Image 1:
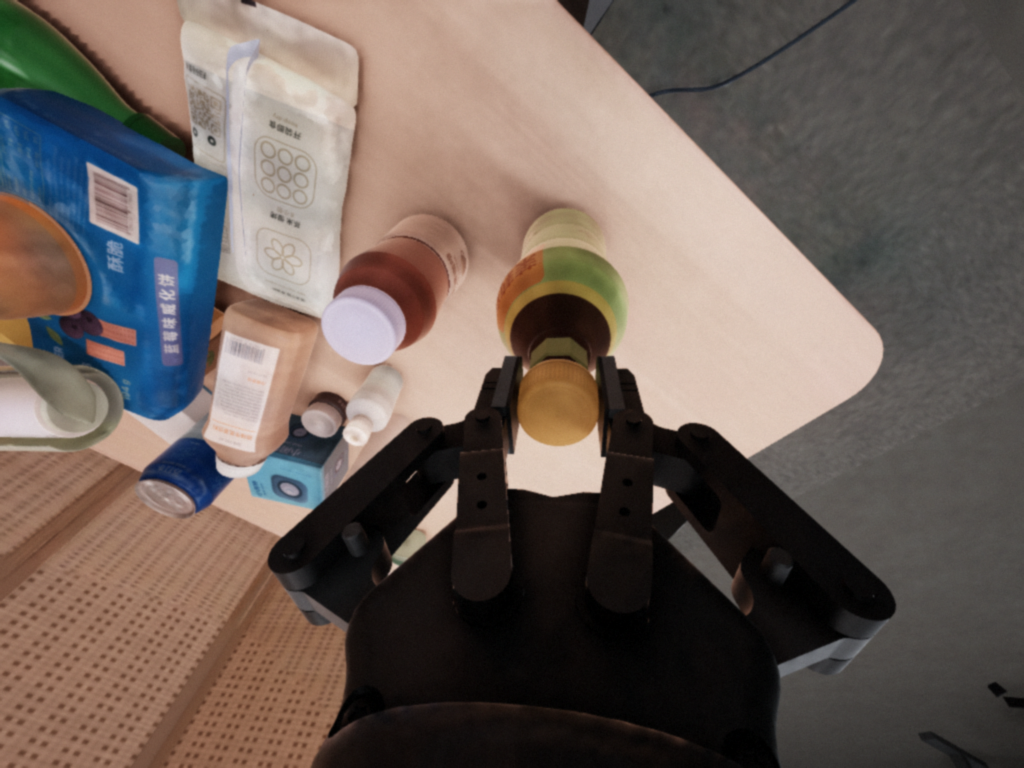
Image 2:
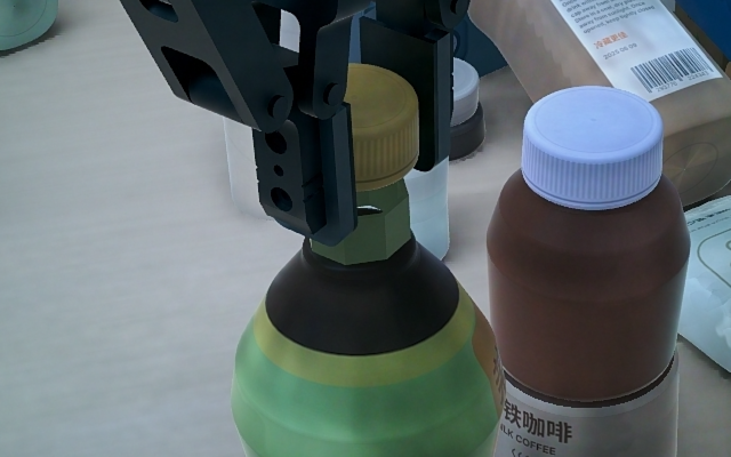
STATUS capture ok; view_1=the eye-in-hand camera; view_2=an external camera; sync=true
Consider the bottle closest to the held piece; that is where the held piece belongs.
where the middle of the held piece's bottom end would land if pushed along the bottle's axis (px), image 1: (558, 378)
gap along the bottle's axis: 11 mm
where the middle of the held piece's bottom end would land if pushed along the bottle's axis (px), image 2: (355, 189)
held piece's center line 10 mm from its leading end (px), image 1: (557, 406)
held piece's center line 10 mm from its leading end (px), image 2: (353, 119)
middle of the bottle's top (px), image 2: (356, 190)
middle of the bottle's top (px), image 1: (558, 377)
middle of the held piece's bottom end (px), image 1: (558, 392)
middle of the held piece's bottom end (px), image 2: (352, 153)
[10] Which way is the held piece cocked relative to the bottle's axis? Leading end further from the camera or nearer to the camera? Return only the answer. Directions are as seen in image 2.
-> further
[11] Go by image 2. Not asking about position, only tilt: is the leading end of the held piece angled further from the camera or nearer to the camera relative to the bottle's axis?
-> further
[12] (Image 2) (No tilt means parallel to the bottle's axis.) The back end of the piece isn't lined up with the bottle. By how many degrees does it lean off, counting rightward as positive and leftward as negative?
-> +4°
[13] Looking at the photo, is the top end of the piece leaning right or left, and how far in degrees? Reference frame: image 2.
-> Right, 4°
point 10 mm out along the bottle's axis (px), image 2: (354, 156)
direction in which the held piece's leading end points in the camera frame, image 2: [-0.02, 0.77, 0.63]
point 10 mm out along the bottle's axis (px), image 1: (558, 391)
